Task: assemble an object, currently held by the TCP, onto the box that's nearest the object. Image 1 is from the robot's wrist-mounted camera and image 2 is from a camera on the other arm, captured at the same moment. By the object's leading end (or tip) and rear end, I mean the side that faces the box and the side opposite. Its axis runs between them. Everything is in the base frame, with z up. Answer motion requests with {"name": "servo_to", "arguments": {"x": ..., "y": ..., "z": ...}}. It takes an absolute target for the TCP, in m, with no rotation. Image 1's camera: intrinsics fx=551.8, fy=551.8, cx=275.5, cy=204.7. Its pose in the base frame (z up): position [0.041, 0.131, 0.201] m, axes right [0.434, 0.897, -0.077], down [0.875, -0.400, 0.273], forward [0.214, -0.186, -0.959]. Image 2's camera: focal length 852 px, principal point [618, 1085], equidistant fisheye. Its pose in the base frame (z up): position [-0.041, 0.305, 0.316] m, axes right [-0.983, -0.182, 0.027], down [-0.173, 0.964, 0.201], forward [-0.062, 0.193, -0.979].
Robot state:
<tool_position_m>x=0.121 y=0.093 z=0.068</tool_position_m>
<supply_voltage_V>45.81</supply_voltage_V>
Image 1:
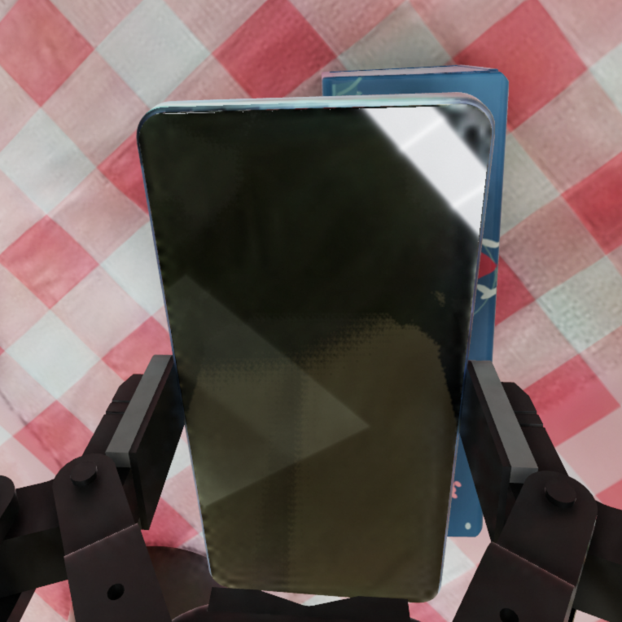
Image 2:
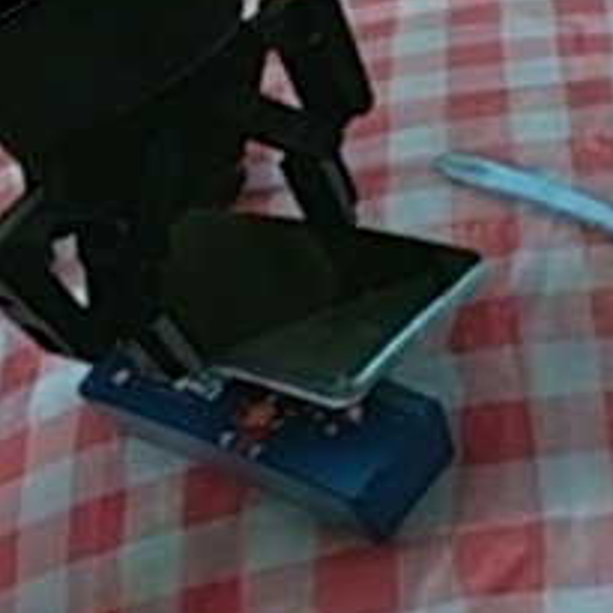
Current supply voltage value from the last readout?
45.81 V
